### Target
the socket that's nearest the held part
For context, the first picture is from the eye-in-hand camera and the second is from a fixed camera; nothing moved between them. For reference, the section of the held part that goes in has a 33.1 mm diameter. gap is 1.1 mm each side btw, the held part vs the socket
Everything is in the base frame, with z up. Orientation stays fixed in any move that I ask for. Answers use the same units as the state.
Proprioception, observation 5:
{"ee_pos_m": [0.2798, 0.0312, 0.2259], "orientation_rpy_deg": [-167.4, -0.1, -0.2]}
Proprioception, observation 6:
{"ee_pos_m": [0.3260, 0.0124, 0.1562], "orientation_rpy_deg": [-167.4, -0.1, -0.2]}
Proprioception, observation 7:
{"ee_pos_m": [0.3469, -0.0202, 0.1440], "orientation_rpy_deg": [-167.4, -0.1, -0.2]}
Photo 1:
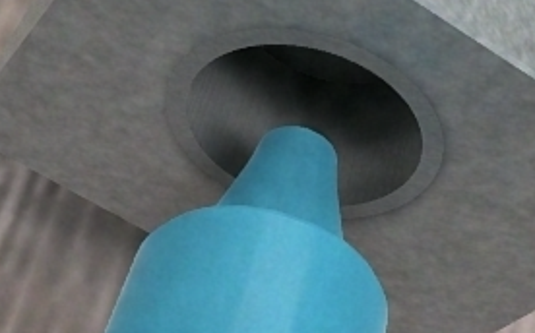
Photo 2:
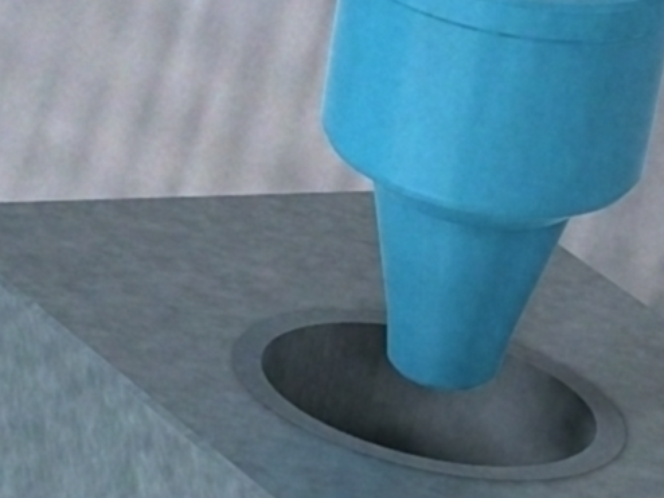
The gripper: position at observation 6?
[0.3260, 0.0124, 0.1562]
